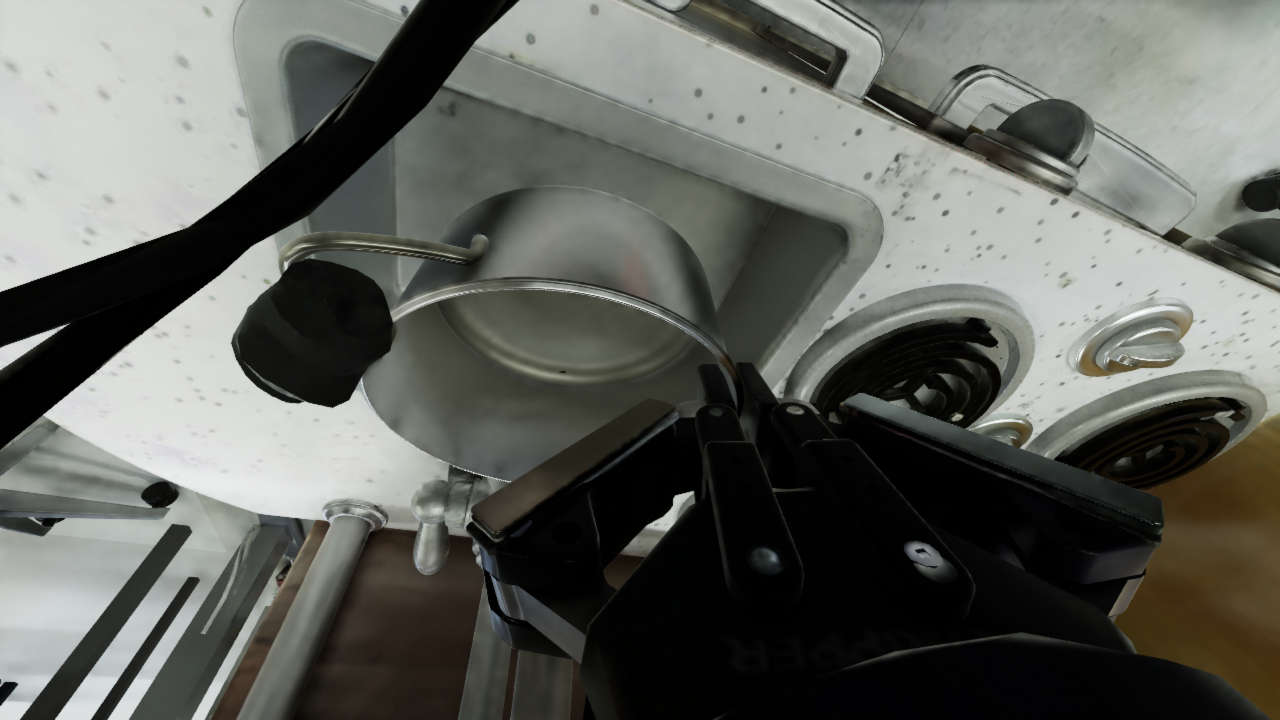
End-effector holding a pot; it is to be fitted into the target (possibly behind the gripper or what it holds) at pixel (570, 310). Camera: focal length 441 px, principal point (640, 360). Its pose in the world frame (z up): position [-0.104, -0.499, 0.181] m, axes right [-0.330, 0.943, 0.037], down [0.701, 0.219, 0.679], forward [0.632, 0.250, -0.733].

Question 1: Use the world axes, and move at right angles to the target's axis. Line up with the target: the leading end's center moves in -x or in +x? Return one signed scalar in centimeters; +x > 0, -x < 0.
1.8
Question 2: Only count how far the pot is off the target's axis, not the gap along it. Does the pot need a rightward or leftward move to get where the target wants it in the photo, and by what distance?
Leftward, 1 mm
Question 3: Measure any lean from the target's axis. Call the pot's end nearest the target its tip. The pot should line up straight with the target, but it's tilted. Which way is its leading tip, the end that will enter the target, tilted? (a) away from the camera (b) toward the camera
b
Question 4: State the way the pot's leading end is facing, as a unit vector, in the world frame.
[-0.16, -0.02, -0.99]
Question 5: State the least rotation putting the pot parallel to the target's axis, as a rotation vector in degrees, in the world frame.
[1, -9, 0]
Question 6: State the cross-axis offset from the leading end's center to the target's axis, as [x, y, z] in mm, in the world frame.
[17.7, 1.1, 0.0]
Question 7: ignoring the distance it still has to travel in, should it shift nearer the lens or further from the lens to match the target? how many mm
further from the lens, 18 mm
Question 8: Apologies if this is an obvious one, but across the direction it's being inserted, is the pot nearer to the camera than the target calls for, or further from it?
nearer
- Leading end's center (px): (574, 298)
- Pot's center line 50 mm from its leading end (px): (562, 392)
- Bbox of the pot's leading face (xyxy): [452, 191, 692, 368]
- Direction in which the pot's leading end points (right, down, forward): [0.00, -0.79, 0.62]
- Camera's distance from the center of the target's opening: 22.1 cm
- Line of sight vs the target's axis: 36.8°
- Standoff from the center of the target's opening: 1.4 cm
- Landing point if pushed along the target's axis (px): (577, 280)
